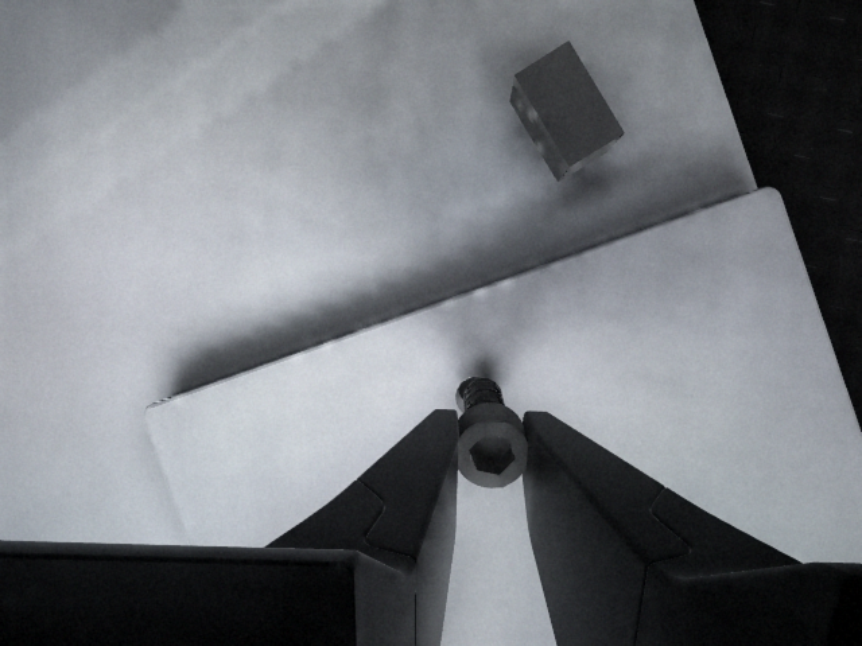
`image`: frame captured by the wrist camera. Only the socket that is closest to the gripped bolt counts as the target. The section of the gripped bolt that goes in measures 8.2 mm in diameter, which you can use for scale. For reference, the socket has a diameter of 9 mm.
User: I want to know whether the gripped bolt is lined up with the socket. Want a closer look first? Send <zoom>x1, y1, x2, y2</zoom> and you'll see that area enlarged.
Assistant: <zoom>400, 360, 540, 500</zoom>
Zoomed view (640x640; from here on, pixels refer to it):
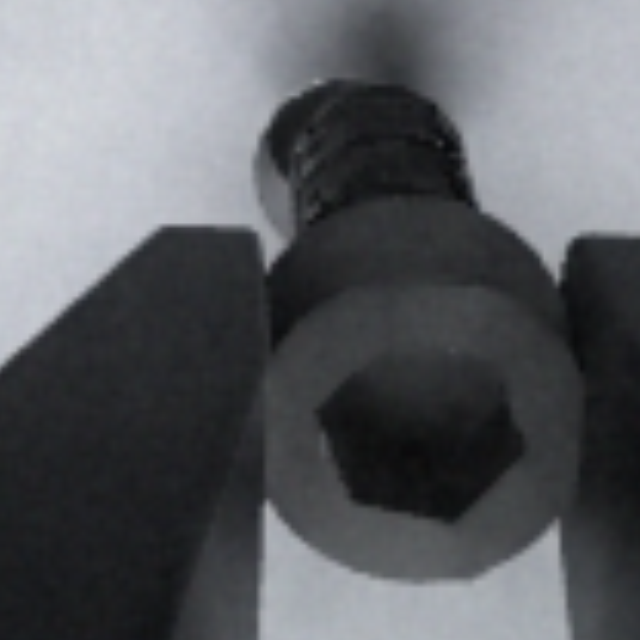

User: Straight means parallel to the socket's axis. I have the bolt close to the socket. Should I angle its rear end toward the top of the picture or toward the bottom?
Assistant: Top

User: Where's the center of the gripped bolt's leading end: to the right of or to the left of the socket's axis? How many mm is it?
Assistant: 1.3 mm right

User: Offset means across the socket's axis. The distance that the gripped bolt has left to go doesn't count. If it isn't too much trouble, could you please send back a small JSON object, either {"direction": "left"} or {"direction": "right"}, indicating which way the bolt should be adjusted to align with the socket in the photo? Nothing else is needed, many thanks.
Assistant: {"direction": "left"}

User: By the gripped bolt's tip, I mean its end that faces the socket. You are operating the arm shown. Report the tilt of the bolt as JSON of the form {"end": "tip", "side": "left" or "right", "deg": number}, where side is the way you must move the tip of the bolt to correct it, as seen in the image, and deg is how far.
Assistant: {"end": "tip", "side": "right", "deg": 3}

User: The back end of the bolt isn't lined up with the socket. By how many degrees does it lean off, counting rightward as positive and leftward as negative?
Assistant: +3°

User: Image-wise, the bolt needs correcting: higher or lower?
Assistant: Lower

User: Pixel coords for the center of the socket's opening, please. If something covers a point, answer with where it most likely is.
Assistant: [349, 170]

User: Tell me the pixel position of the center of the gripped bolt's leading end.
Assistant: [376, 163]

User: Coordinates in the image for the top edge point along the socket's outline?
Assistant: [349, 79]

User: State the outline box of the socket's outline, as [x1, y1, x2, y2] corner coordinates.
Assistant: [257, 79, 441, 261]

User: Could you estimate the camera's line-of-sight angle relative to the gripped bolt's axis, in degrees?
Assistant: 21

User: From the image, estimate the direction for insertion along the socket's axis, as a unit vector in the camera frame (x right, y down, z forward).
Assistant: [0.07, -0.05, 1.00]

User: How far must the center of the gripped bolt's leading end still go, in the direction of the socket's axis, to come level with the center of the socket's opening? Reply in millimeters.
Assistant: Unclear from nearly end-on: roughly 1 to 15 mm. A side view would help.

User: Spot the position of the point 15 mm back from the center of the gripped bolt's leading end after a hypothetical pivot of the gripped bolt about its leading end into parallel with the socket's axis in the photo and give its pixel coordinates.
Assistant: [381, 224]

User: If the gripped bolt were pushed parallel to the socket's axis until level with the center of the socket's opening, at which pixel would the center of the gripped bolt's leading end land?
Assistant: [375, 148]

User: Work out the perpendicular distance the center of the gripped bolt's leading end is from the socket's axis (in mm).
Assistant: 1.7
